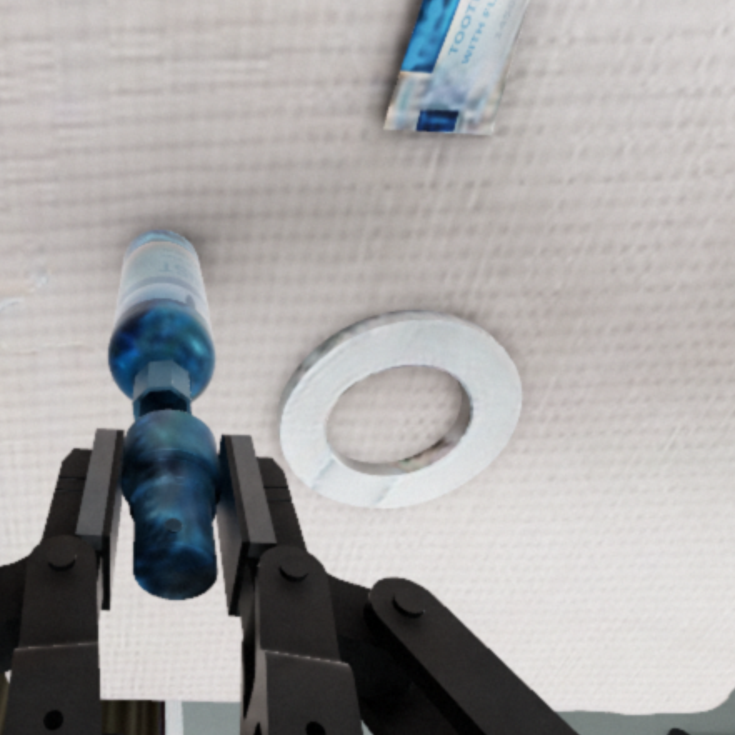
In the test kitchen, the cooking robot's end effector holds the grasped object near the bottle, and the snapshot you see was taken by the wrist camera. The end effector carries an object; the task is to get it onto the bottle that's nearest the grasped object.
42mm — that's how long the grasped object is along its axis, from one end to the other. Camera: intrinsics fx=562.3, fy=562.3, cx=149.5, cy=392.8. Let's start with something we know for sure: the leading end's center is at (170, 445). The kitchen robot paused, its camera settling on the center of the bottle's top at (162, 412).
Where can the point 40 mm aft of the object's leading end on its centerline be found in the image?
(170, 566)
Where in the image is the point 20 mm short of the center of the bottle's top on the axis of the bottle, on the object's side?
(162, 452)
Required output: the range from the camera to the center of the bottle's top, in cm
17.2 cm
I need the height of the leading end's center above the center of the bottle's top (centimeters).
2.39 cm
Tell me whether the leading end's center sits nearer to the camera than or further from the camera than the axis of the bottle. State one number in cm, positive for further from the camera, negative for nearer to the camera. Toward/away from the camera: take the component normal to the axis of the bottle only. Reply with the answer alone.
-0.52
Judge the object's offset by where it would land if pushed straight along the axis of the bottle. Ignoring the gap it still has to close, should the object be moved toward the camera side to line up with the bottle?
No
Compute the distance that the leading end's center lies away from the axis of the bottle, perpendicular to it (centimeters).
0.56 cm
